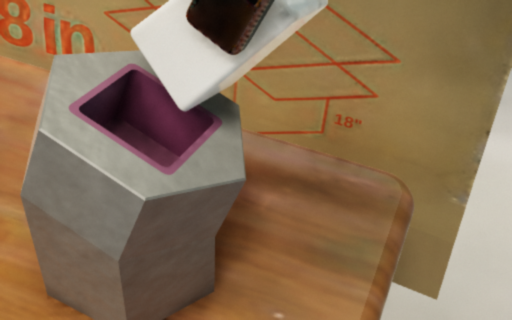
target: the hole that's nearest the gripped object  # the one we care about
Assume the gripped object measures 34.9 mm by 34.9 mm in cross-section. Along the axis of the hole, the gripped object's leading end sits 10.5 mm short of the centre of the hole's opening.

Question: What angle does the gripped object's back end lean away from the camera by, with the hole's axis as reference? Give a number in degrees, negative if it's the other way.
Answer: -9.9

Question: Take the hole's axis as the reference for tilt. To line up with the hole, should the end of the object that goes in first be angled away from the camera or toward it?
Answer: toward

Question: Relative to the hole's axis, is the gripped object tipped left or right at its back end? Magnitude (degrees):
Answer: Right, 21.7°

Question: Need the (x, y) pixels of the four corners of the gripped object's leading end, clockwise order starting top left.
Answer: (126, 32), (183, 9), (232, 84), (181, 114)

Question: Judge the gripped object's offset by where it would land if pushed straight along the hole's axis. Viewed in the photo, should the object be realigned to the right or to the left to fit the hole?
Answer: Left

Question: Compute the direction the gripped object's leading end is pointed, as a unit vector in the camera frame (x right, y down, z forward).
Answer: [-0.67, 0.40, 0.63]

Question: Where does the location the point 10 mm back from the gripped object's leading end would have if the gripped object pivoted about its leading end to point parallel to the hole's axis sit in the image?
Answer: (191, 38)

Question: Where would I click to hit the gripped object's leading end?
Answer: (182, 59)

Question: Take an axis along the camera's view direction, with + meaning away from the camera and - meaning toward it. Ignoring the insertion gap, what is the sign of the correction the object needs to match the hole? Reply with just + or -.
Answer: -

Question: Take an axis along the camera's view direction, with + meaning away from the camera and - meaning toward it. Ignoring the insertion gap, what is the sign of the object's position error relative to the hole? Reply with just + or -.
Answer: +

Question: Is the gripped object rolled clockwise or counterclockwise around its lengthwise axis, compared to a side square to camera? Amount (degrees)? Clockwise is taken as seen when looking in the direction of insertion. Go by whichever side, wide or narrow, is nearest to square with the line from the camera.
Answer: Clockwise, 8.2°

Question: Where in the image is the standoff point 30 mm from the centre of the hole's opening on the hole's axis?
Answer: (176, 48)

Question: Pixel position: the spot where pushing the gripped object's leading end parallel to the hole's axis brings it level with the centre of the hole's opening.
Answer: (173, 81)

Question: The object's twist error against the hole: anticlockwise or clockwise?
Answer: The twist error is clockwise.

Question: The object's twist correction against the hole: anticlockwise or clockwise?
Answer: The twist correction is anticlockwise.

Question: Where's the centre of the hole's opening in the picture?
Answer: (149, 115)
